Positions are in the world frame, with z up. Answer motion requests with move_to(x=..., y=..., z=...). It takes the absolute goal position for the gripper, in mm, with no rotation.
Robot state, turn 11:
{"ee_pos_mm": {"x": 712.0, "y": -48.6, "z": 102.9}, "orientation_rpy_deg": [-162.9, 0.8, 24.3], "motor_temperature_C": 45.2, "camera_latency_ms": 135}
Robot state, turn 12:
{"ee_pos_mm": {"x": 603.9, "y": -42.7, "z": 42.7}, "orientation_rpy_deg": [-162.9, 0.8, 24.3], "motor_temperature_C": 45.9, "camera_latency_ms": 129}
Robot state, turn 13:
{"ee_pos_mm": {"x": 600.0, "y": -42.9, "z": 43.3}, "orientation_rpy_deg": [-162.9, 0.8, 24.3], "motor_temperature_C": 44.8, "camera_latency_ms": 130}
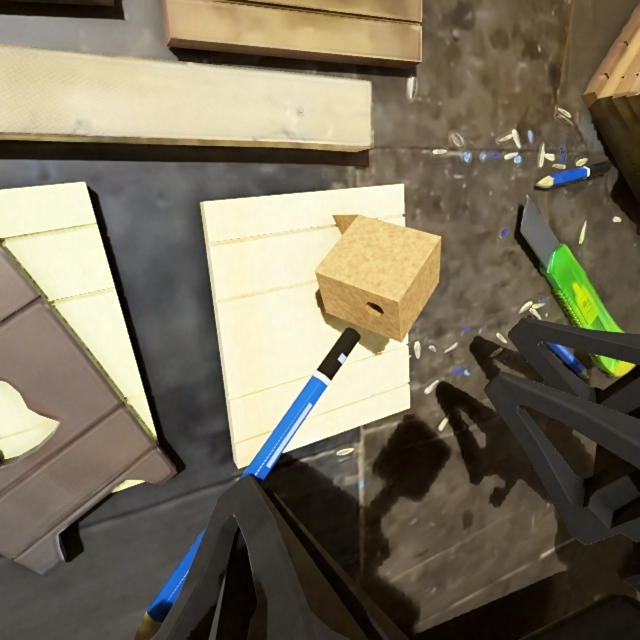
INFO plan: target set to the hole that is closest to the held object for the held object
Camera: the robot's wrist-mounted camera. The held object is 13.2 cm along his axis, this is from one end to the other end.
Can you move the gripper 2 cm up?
move_to(x=600.0, y=-42.9, z=63.3)

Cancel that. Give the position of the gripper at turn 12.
{"x": 603.9, "y": -42.7, "z": 42.7}
